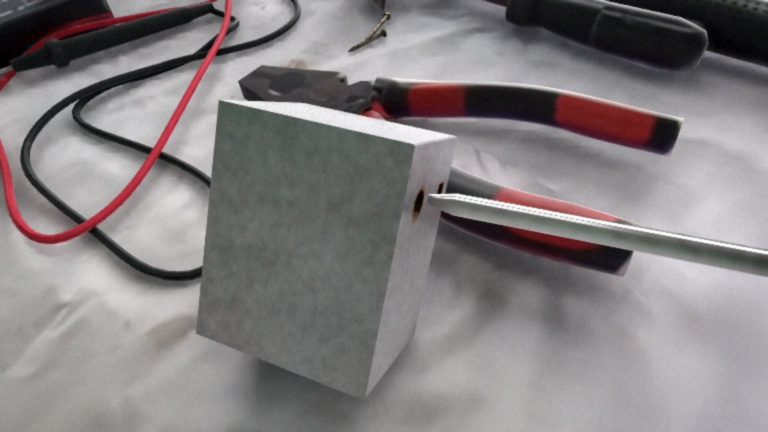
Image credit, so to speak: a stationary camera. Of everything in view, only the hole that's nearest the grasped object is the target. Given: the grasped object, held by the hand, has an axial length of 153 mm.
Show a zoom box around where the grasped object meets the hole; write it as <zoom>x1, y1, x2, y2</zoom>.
<zoom>370, 120, 540, 290</zoom>
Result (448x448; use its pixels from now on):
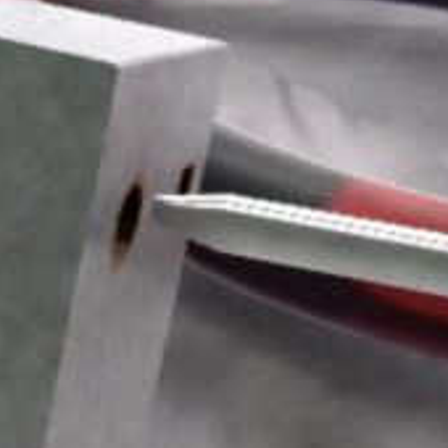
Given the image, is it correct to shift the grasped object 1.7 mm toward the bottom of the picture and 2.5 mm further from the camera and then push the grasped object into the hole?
No. Tilt the grasped object's rear end 4° toward the bottom of the picture and 3° further from the camera, pivoting on its leading end. Then make that move, and guide it straight in.
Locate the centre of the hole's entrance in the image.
(128, 221)
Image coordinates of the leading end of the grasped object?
(155, 209)
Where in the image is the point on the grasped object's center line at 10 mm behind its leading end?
(269, 230)
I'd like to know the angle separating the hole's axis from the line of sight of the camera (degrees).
76
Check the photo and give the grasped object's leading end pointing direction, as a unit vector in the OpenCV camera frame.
[-0.92, -0.19, 0.35]
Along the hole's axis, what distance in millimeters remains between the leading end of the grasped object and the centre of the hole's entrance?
2.7 mm
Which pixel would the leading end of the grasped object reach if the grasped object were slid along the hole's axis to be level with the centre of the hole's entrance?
(126, 201)
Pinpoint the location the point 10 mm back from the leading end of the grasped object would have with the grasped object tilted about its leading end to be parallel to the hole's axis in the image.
(268, 238)
